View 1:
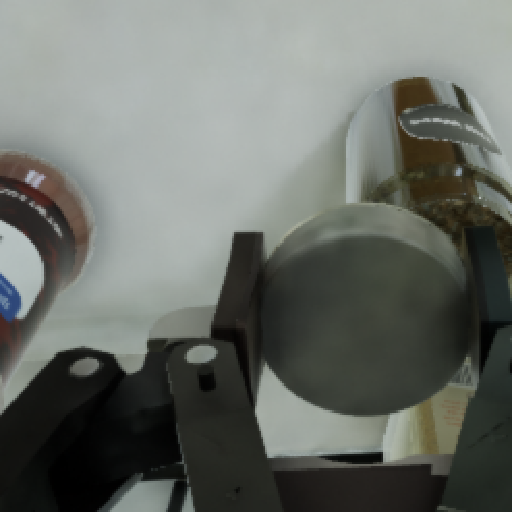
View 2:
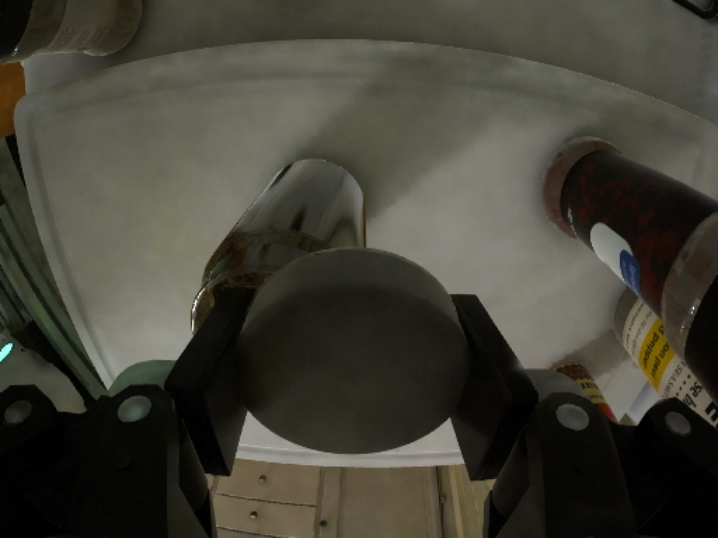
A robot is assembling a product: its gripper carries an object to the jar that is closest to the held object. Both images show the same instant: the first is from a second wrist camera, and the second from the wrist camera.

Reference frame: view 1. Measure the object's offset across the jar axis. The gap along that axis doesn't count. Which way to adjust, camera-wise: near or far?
Near.
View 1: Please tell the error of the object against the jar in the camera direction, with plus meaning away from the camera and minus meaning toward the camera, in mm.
+1 mm
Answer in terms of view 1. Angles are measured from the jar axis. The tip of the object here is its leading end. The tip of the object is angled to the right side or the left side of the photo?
It is angled to the right side.
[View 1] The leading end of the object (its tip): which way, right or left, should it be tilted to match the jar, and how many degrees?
Left, 2°
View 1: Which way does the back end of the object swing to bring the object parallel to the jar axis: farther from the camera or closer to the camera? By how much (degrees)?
2° closer
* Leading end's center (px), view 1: (365, 296)
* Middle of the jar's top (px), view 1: (447, 276)
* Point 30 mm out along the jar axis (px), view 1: (463, 349)
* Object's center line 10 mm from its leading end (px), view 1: (365, 321)
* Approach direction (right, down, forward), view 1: [-0.03, -0.42, 0.91]
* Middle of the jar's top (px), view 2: (271, 341)
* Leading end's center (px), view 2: (351, 344)
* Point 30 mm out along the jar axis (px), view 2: (239, 457)
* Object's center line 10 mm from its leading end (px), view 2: (352, 377)
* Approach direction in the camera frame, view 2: [0.01, -0.50, 0.87]
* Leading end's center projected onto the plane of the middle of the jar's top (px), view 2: (352, 336)
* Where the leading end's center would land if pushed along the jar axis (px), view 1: (365, 290)
